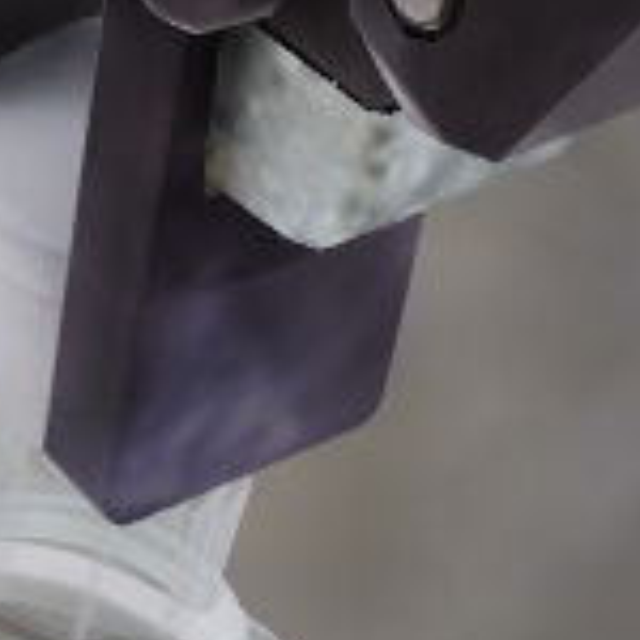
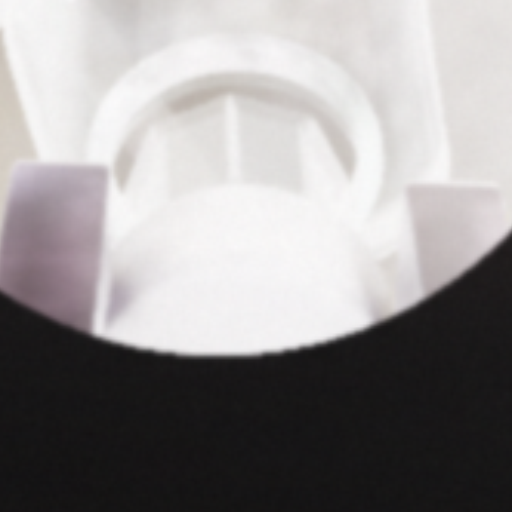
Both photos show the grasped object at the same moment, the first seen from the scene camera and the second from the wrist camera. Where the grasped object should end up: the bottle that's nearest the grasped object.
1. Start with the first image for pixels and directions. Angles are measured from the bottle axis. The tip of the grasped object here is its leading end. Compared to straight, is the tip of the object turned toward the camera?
No

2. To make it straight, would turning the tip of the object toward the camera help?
Yes

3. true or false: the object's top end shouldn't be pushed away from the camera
false

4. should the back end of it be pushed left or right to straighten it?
right

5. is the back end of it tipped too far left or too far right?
left

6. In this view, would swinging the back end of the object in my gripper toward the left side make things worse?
Yes
